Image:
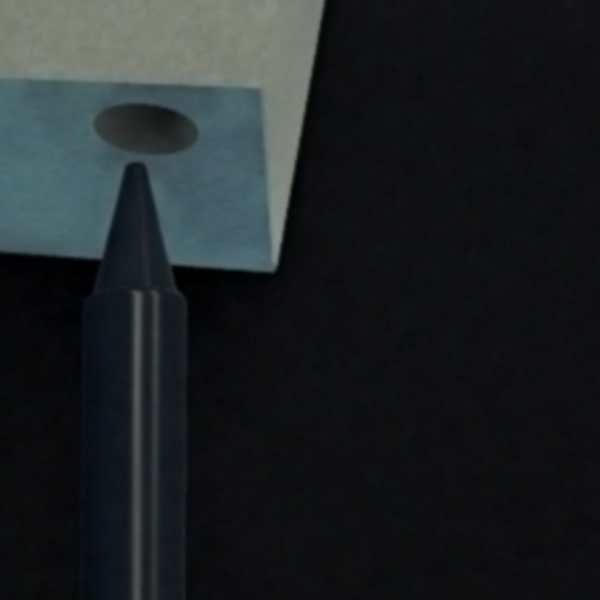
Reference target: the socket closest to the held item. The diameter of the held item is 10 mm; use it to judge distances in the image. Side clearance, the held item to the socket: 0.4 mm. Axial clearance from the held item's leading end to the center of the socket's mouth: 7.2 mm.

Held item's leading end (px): (135,163)
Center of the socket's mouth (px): (145,129)
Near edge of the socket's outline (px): (150,104)
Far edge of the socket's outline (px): (140,153)
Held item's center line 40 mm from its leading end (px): (132,556)
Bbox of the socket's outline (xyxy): [93, 103, 198, 154]
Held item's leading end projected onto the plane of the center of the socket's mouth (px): (148,99)
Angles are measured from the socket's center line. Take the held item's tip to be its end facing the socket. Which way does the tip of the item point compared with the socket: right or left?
Left
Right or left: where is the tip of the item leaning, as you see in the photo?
left
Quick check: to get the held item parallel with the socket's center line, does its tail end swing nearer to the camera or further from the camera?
Nearer
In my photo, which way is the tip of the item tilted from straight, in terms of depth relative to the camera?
Toward the camera
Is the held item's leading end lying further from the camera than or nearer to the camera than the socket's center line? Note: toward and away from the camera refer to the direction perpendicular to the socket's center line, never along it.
Nearer
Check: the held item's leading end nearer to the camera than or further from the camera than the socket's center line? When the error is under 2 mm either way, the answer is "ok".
Nearer
